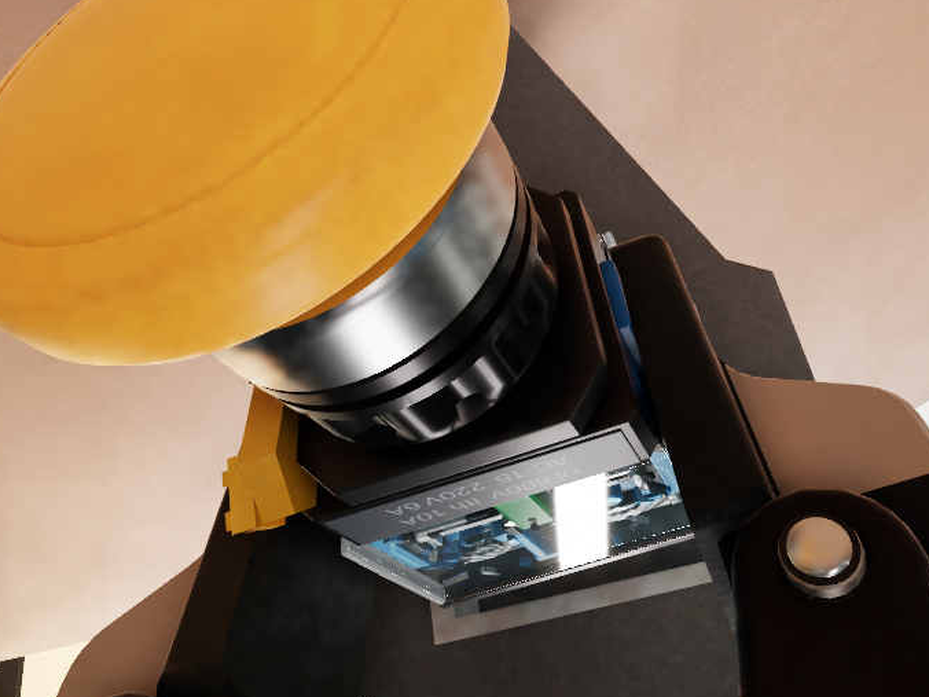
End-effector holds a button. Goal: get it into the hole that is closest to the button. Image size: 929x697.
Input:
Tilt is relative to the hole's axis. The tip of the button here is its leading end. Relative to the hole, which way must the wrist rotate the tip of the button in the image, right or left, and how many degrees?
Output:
Left, 13 degrees
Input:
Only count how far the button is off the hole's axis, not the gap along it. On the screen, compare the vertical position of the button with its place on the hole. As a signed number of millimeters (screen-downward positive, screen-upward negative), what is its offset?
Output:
+1.5 mm
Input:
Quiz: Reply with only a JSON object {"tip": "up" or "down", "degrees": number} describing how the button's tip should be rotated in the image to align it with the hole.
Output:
{"tip": "up", "degrees": 10}
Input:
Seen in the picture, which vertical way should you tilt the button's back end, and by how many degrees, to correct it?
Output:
Down, 10°
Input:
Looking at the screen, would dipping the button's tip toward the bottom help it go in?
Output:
No
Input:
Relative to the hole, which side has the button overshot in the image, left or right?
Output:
Left
